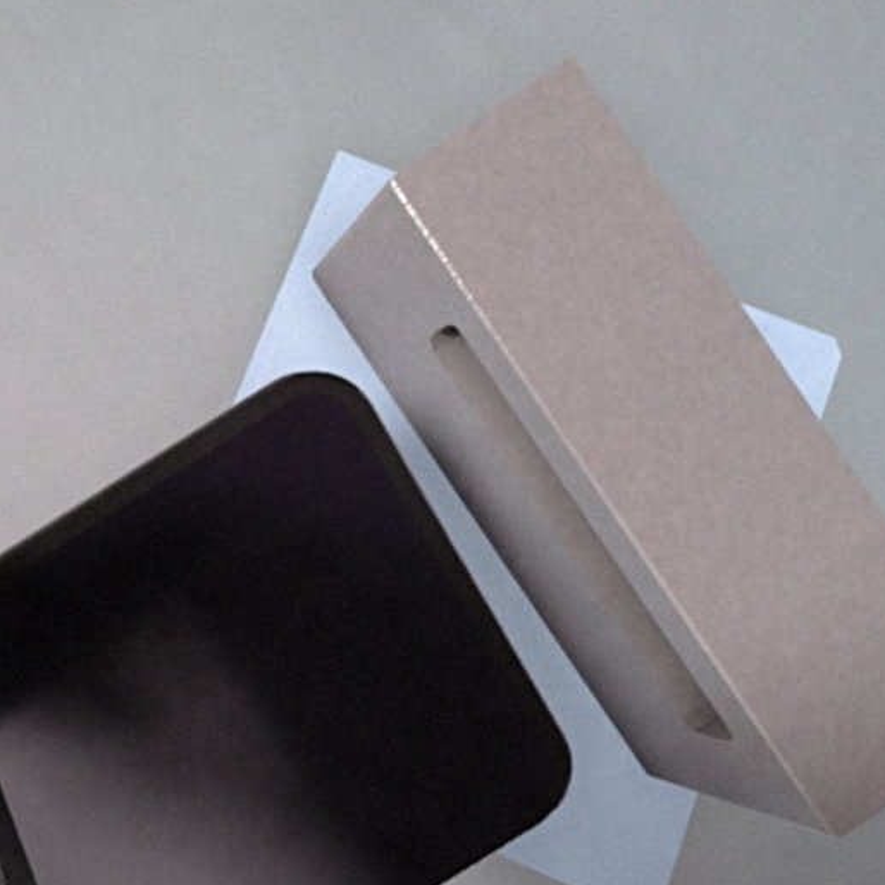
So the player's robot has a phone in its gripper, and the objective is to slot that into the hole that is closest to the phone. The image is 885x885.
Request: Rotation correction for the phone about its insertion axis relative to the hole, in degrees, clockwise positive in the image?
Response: -6
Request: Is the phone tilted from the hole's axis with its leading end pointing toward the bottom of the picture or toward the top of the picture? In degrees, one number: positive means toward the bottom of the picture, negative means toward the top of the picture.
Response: 1
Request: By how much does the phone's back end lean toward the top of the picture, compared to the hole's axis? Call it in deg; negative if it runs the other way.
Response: 1
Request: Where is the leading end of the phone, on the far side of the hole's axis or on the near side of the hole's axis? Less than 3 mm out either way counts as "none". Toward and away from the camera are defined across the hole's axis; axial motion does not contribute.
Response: near side
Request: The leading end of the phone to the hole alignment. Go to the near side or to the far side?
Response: far side
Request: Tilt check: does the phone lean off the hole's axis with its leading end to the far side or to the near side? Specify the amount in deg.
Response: far side, 1°
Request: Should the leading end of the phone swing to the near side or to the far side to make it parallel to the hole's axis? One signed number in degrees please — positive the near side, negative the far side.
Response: 1
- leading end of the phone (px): (461, 569)
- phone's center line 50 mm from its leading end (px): (146, 767)
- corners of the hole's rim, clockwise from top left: (424, 338), (452, 319), (738, 743), (689, 731)
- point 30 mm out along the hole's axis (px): (405, 645)
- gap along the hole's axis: 21.8 mm
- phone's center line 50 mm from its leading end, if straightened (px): (151, 775)
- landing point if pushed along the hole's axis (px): (599, 478)
